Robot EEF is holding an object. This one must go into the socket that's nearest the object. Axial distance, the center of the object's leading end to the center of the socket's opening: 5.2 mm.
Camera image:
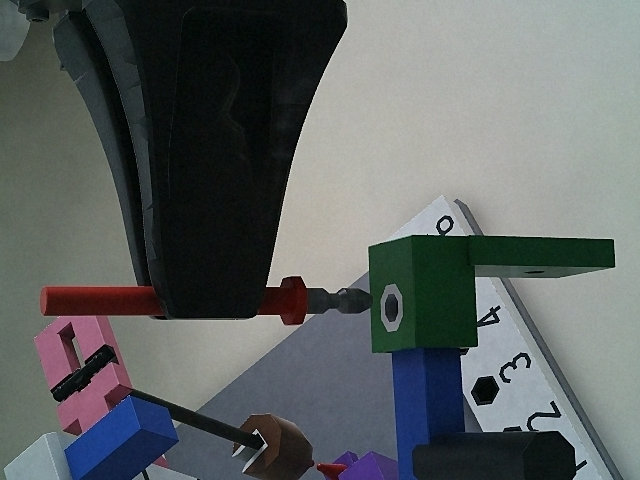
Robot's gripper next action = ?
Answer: Move the object 1.6 mm down in the image. Then push it straight in.

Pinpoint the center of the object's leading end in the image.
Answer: [371, 300]

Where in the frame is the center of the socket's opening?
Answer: [391, 307]

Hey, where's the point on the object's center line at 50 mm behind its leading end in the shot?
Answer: [167, 301]

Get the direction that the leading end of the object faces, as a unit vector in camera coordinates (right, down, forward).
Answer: [0.91, 0.02, 0.41]

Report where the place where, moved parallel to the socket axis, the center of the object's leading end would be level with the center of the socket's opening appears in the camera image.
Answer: [391, 301]

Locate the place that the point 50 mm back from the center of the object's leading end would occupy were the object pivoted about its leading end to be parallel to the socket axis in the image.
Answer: [168, 298]
